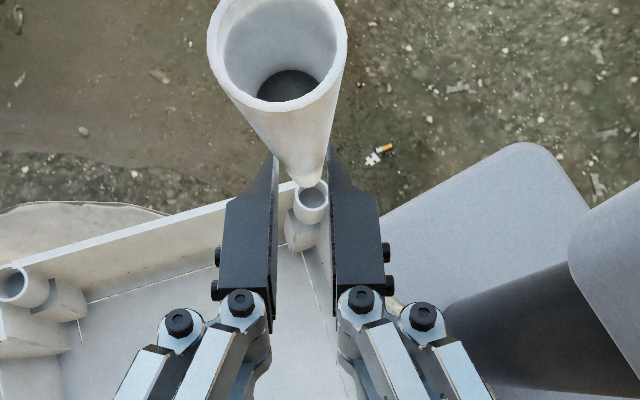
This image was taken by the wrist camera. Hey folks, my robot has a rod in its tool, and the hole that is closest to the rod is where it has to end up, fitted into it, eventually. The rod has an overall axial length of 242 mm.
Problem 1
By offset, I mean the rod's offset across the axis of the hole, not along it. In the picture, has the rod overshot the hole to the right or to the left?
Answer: It has overshot to the left.
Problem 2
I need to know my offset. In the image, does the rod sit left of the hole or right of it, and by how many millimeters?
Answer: Left of it, 5 mm
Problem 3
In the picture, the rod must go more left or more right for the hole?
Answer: More right
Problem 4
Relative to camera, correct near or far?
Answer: Near
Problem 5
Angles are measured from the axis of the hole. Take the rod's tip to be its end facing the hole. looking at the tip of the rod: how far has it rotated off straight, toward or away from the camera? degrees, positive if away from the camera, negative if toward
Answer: +14°
